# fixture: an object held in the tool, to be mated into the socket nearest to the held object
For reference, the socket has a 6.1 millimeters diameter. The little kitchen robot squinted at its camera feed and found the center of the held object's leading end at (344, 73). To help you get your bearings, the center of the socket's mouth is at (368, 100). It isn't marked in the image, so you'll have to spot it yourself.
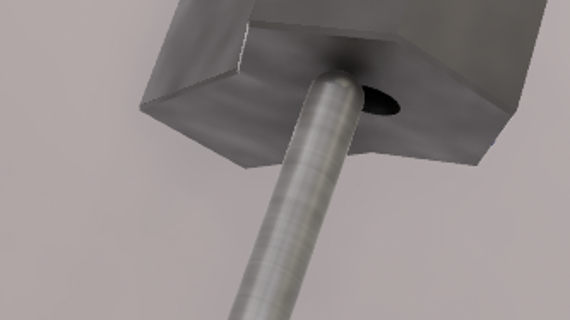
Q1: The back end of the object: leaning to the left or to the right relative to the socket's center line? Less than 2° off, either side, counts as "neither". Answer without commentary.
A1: neither

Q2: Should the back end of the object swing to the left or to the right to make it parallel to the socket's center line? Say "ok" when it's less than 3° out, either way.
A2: ok

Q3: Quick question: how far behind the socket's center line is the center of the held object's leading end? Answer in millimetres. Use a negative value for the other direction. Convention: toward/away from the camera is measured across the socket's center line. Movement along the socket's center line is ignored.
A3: -4.4

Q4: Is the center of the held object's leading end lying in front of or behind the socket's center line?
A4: in front

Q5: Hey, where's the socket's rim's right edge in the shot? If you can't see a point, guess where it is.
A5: (400, 110)

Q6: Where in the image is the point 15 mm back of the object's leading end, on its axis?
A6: (290, 227)

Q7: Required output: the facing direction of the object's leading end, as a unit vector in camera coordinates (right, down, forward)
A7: [0.30, -0.87, 0.40]

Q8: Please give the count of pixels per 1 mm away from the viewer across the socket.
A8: 4.2

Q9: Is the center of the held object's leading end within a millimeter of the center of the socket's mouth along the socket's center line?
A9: yes

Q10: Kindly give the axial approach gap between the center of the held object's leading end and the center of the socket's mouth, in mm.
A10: 0.1

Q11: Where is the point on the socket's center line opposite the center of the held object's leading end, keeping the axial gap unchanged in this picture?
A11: (367, 101)
